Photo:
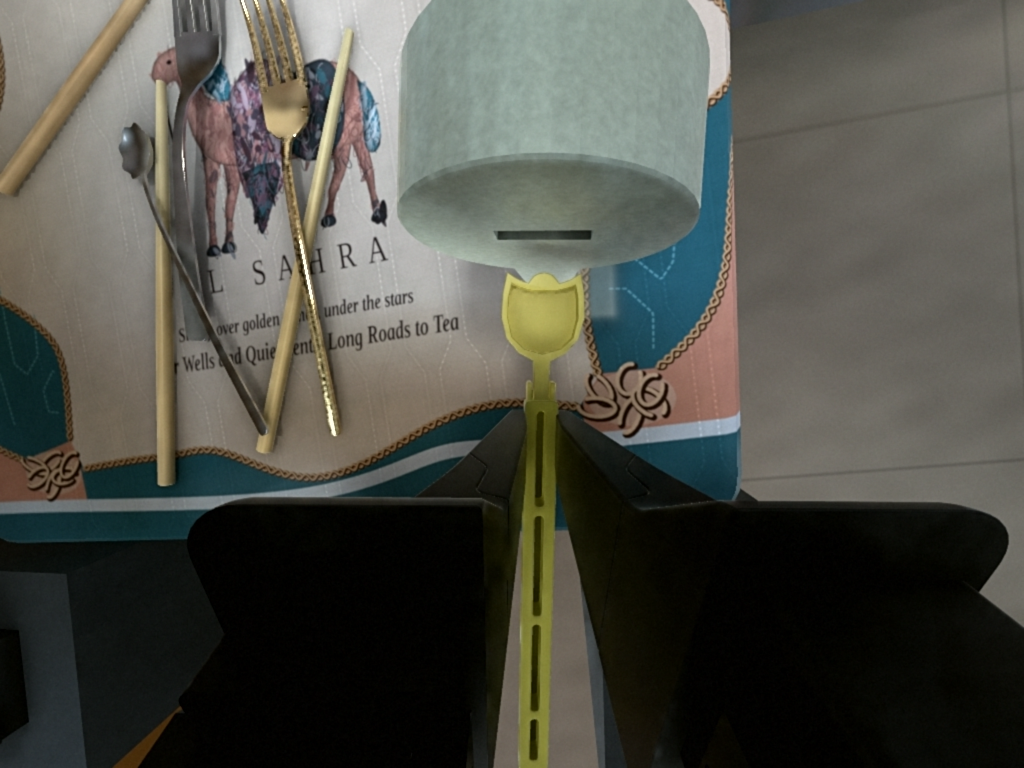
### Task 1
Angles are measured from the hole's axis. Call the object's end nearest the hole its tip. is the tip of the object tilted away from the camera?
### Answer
no
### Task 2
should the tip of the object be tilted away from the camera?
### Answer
yes
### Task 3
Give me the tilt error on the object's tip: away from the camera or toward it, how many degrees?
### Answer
Toward the camera, 4°
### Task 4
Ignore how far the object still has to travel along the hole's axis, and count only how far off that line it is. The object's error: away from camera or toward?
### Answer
Away from the camera.
